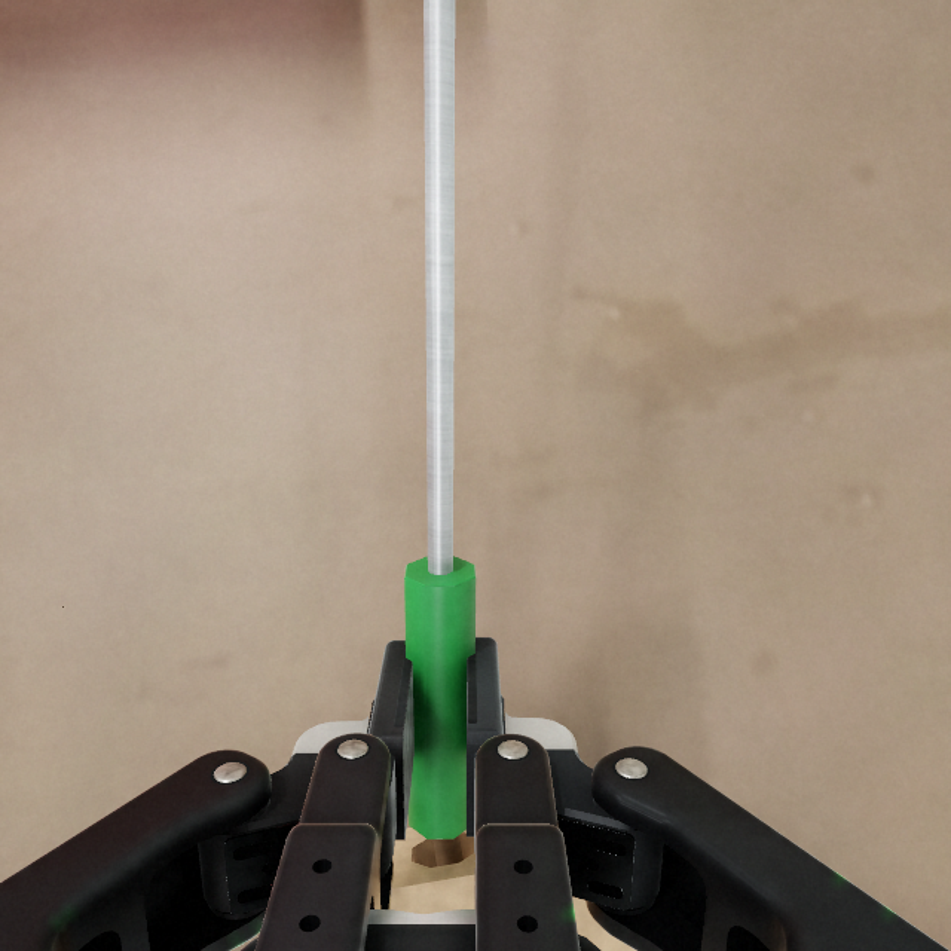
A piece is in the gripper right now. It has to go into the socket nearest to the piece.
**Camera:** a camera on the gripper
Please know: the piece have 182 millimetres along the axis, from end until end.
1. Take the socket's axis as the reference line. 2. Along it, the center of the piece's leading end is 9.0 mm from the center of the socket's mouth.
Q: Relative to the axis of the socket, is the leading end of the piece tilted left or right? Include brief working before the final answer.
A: Leading end at (440, 817)
50 mm back along its center line: (440, 614)
If it were straight, that would be at (404, 595)
The difference has a component of 30.6 px right
At about 4.77 px/mm, that's 30.6 / 4.77 = 6.4 mm
Its tail end leans asin(6.4 / 50) = 7° that way, so its leading end points left
Answer: left

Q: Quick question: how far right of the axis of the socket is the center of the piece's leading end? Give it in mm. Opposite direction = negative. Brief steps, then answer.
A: Leading end at (440, 817), socket at (445, 848)
Gap along the axis ≈ 9.0 mm
Pushed straight in, it lands at (447, 856)
Its miss has a component of 0.9 px right
Scale that way ≈ 4.5 px/mm
Offset = 0.9 / 4.5 = 0.2 mm
Answer: 0.2

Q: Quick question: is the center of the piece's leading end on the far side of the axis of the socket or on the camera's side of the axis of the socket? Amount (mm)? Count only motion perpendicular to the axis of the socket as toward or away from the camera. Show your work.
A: Leading end at (440, 817), socket at (445, 848)
Gap along the axis ≈ 9.0 mm
Pushed straight in, it lands at (447, 856)
Its miss has a component of 8.4 px towards the camera
Scale that way ≈ 2.09 px/mm
Offset = 8.4 / 2.09 = 4.0 mm
Answer: 4.0 mm to the camera's side

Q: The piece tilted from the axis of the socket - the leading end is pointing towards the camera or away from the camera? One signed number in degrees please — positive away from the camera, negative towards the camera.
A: 18
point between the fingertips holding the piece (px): (441, 680)
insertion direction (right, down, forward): [0.16, 0.99, 0.03]
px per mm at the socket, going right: 4.5
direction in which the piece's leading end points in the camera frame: [-0.01, 0.95, 0.32]
